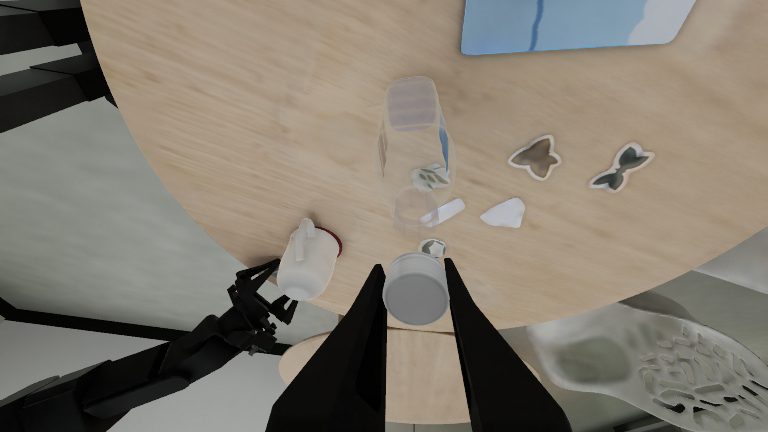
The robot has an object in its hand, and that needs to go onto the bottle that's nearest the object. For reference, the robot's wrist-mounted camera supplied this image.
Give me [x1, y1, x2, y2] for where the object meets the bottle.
[320, 190, 510, 380]
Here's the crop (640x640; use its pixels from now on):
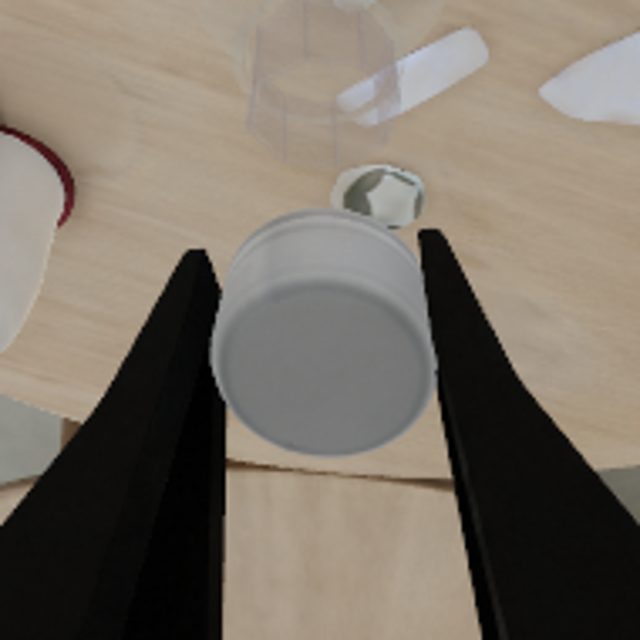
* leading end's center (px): (325, 289)
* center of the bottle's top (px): (321, 116)
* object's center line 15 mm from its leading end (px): (323, 345)
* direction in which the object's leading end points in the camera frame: [0.13, -0.35, 0.93]
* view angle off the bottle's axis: 43°
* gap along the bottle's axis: 25 mm
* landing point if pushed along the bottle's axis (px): (322, 177)
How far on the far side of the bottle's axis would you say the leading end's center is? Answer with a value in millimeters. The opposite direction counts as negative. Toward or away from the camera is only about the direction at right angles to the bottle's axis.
+15
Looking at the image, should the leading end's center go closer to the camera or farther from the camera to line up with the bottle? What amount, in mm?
15 mm closer
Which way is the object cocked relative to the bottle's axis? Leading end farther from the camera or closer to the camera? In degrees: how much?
21° farther
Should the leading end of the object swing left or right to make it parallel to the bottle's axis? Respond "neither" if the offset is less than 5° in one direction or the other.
neither
